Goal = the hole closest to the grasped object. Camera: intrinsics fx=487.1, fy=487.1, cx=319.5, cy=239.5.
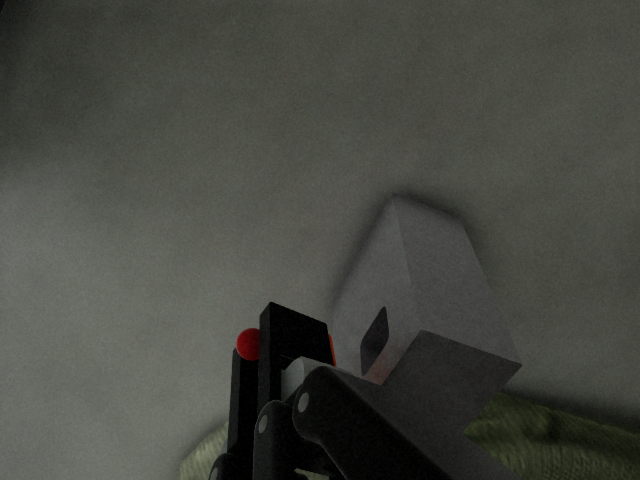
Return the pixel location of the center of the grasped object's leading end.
(321, 367)

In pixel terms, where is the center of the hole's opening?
(373, 341)

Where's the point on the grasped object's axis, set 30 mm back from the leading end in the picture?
(240, 339)

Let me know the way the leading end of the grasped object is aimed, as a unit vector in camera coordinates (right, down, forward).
[0.84, 0.38, 0.39]

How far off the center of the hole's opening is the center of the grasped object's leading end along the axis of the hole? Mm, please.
11.7 mm

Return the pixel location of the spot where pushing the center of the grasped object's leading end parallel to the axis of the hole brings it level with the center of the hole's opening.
(354, 377)

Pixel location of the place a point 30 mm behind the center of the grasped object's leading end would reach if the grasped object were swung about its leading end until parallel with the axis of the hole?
(235, 339)

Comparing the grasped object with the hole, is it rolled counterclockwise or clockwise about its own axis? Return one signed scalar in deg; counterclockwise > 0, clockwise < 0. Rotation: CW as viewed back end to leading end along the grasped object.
0

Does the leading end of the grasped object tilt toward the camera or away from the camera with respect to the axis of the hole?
Away

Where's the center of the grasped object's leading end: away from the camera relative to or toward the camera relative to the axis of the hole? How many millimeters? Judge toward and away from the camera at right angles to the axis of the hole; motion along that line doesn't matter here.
Away, 8.3 mm

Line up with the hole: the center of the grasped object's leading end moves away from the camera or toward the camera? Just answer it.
Toward

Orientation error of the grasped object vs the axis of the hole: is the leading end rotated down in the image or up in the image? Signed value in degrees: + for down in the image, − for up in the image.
1

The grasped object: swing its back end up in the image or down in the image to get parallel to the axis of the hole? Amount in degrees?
Down, 1 deg
